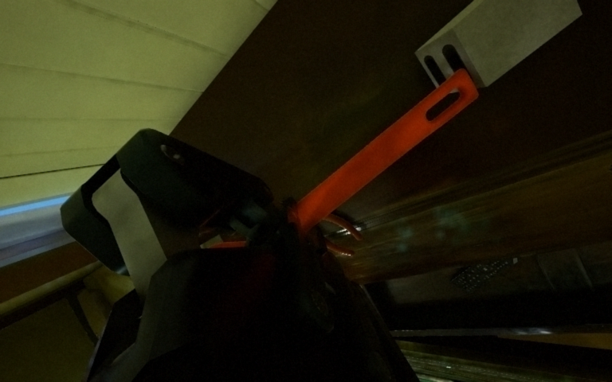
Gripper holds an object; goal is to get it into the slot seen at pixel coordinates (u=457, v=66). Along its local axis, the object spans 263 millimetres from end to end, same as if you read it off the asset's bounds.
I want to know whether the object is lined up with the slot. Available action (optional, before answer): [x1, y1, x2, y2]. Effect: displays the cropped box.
[410, 10, 600, 200]
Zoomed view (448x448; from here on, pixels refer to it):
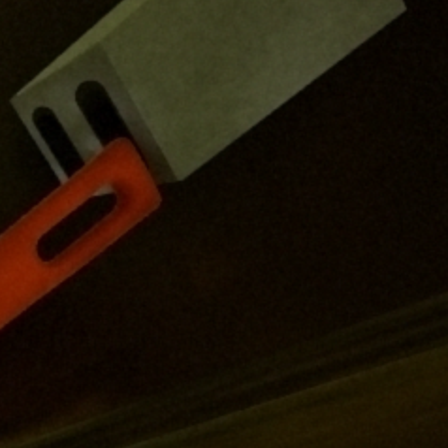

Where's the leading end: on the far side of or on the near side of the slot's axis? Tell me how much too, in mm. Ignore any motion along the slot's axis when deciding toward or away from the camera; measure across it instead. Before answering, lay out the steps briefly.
Leading end at [142, 169], slot at [111, 131]
Gap along the axis ≈ 3.6 mm
Pushed straight in, it lands at [155, 158]
Its miss has a component of 16.3 px to the near side
Scale that way ≈ 2.53 px/mm
Offset = 16.3 / 2.53 = 6.4 mm
Final answer: near side, 6.4 mm

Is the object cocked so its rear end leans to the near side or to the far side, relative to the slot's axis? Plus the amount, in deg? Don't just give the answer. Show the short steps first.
If it were straight, the object would be seen about 61° from end-on
It's seen about 54° from end-on
Its rear end leans 61 - 54 = 7° to the near side, so its leading end points to the far side
Final answer: near side, 7°

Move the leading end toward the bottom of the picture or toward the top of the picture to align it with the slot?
up
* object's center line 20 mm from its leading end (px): [77, 221]
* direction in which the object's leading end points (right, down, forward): [0.76, -0.64, -0.11]
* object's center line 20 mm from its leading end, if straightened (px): [72, 223]
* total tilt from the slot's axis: 8°
